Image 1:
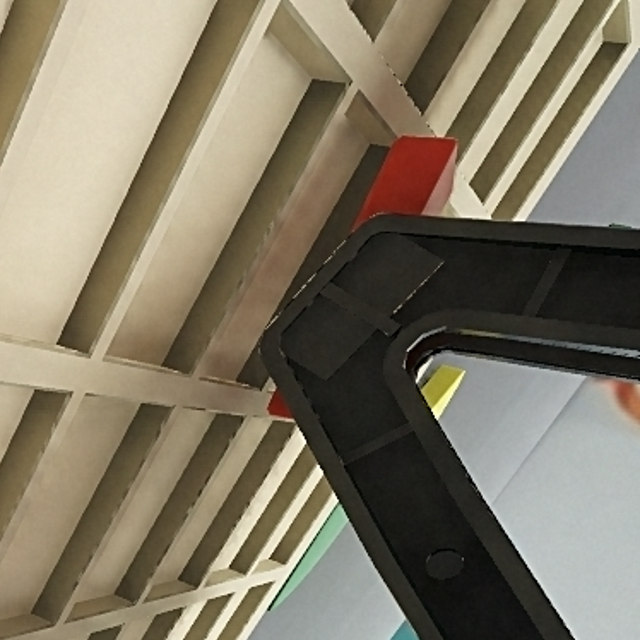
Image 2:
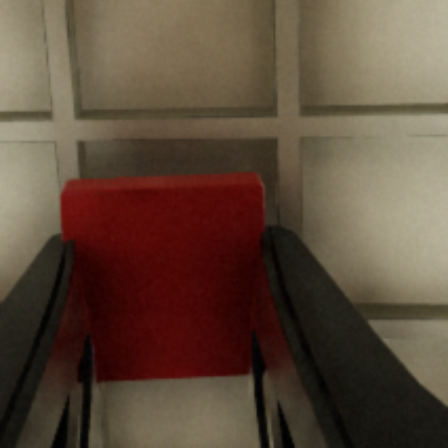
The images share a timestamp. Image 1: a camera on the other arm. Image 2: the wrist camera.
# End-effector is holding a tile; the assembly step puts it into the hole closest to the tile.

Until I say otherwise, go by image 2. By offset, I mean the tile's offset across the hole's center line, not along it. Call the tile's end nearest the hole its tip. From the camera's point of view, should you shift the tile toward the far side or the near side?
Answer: The near side
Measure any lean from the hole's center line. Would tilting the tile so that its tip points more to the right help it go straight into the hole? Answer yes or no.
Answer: yes
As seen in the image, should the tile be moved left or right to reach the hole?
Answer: Right
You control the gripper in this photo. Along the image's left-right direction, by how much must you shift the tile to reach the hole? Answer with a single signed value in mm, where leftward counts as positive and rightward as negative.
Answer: -1.1 mm
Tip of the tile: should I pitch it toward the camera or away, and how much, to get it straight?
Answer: Toward, 7.3°
